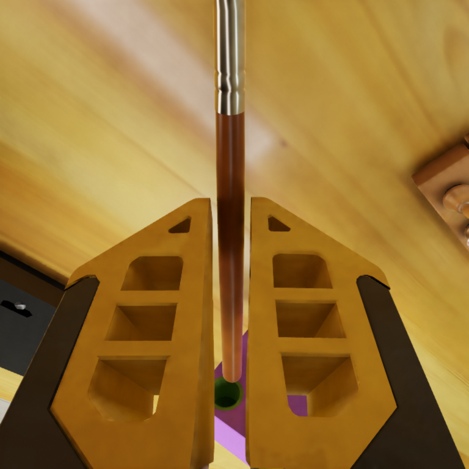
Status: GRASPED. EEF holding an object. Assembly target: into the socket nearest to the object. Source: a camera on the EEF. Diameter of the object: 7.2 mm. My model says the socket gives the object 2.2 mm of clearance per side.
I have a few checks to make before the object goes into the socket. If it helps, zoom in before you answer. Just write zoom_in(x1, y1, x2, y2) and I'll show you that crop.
zoom_in(180, 340, 280, 440)
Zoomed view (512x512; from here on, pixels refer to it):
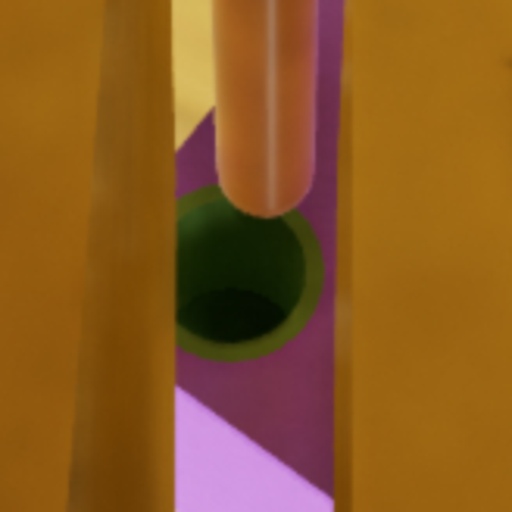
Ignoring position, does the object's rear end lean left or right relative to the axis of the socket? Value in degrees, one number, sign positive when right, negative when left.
-0.9
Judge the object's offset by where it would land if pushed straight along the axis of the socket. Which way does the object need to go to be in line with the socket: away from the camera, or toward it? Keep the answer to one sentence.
It needs to go toward the camera.
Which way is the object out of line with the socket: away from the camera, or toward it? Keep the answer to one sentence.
It is out of line away from the camera.
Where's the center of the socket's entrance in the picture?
[230, 269]
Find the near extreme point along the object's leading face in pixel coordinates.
[265, 226]
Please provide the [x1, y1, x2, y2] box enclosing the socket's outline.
[155, 199, 306, 343]
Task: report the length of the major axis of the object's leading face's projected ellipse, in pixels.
91
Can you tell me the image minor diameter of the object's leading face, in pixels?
84
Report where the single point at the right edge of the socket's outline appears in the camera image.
[306, 270]
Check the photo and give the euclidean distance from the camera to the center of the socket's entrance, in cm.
16.9 cm
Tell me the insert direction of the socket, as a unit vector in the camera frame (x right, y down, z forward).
[-0.02, 0.76, 0.65]
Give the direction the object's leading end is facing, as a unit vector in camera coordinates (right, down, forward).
[0.00, 0.75, 0.67]
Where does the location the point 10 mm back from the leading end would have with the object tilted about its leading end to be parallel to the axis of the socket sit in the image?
[267, 110]
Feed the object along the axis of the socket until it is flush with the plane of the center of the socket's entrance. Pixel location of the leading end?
[264, 249]
